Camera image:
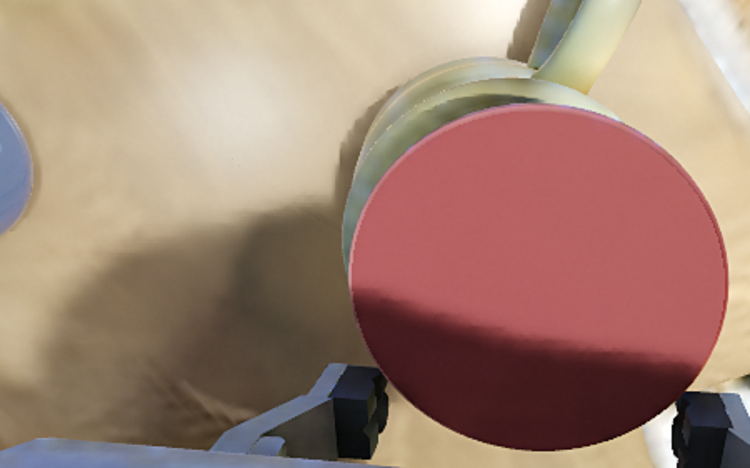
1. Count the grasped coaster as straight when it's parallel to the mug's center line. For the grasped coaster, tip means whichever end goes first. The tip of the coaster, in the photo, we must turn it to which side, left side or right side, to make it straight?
left
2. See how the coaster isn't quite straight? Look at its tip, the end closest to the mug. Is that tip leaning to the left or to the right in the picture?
Right
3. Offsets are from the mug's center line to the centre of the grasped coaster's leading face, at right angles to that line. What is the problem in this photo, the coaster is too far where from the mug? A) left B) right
B
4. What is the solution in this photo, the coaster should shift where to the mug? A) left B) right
A
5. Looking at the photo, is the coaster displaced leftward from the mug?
No
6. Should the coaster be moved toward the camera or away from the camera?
away from the camera
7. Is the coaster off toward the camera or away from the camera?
toward the camera
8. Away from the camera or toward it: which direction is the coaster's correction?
Away from the camera.
